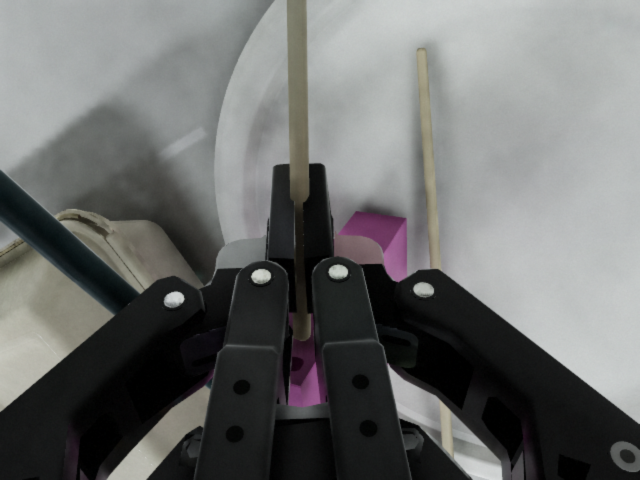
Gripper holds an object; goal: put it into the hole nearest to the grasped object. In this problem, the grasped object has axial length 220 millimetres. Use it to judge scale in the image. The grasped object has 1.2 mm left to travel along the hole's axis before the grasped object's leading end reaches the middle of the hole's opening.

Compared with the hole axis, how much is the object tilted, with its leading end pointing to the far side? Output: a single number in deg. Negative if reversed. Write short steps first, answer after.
If it were straight, the object would be seen about 50° from end-on
It's seen about 60° from end-on
Its rear end leans 60 - 50 = 10° to the far side, so its leading end points to the near side
Answer: -10
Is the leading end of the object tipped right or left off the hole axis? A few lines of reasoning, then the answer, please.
Leading end at [302, 337]
50 mm back along its center line: [299, 165]
If it were straight, that would be at [281, 178]
The difference has a component of 20.6 px right
At about 4.03 px/mm, that's 20.6 / 4.03 = 5.1 mm
Its rear end leans asin(5.1 / 50) = 6° that way, so its leading end points left
Answer: Left
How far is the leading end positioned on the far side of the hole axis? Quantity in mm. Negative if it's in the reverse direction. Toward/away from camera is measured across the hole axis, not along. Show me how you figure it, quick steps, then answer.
Leading end at [302, 337], hole at [293, 363]
Gap along the axis ≈ 1.2 mm
Pushed straight in, it lands at [302, 340]
Its miss has a component of 21.9 px to the far side
Scale that way ≈ 2.42 px/mm
Offset = 21.9 / 2.42 = 9.0 mm
Answer: 9.0
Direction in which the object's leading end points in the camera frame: [0.00, 0.94, 0.35]
